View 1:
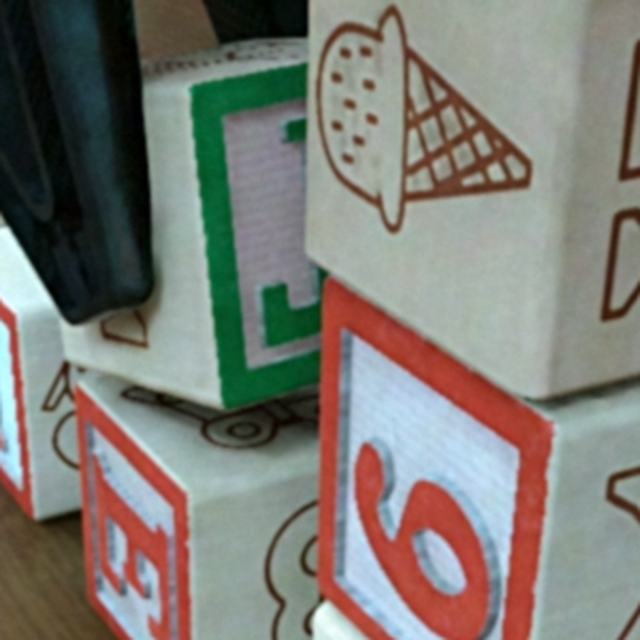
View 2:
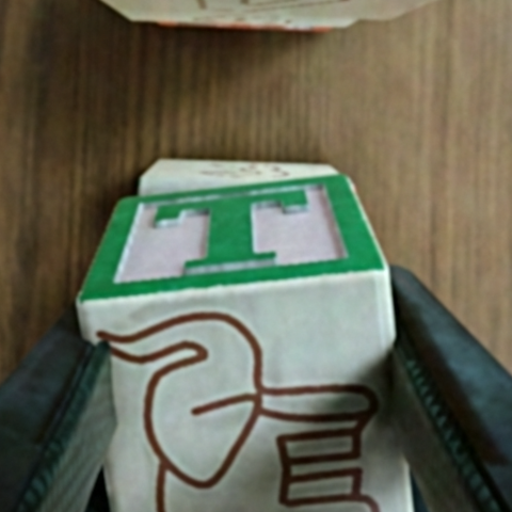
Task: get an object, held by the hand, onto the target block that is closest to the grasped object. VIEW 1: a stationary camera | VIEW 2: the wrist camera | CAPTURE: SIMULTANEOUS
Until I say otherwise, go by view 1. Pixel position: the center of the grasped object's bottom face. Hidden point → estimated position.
(255, 356)

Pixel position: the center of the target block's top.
(253, 399)

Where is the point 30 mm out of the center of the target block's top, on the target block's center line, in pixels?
(252, 116)

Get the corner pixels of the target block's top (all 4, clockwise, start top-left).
(69, 376), (310, 321), (452, 423), (185, 492)

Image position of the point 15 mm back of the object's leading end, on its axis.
(241, 210)

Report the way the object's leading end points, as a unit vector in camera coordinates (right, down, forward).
[0.13, 0.91, 0.39]

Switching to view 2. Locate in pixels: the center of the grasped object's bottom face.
(245, 293)

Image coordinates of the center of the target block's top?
(243, 290)

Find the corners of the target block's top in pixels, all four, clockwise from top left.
(136, 177), (357, 185), (352, 405), (129, 396)

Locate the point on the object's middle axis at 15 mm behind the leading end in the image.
(247, 352)

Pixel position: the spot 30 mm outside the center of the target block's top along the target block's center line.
(247, 362)

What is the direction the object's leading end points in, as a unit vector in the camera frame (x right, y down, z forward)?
[0.03, -0.16, 0.99]

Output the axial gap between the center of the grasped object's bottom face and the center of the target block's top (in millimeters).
5.4

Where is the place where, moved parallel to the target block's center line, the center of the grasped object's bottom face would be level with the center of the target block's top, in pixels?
(244, 284)

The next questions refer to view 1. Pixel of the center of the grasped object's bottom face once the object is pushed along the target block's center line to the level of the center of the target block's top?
(256, 402)

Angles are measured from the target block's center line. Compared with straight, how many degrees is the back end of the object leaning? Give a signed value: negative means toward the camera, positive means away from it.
+10°

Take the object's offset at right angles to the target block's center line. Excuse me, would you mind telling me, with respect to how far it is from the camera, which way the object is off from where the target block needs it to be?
Too near the camera

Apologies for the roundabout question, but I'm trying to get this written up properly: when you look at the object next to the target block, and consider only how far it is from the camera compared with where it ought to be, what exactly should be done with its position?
Move it farther from the camera

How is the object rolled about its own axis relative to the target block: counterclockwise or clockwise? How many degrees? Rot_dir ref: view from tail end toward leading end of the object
9° counterclockwise

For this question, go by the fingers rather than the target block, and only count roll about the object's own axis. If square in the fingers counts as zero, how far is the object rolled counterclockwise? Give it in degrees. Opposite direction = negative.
6

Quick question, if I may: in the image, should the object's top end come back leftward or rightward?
It should come back 5° rightward.

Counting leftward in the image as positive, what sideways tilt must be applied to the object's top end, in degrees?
-5°

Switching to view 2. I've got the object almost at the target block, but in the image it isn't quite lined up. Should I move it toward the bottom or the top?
bottom

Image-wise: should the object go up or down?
Down
